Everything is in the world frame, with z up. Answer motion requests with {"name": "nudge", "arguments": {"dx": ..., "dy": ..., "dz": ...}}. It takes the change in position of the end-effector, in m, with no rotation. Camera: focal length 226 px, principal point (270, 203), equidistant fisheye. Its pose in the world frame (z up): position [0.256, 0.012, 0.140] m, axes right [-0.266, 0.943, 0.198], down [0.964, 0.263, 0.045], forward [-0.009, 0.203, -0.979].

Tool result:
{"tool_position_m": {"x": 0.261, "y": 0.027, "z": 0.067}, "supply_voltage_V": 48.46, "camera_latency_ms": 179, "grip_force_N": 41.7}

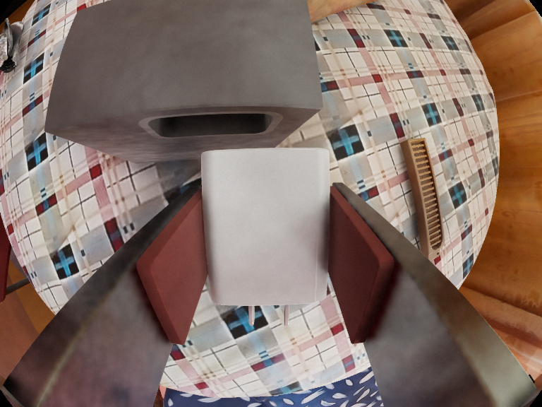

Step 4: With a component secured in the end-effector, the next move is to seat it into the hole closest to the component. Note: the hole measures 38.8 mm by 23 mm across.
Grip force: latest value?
41.7 N

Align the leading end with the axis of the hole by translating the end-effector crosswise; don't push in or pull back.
{"name": "nudge", "arguments": {"dx": 0.005, "dy": -0.016, "dz": -0.003}}
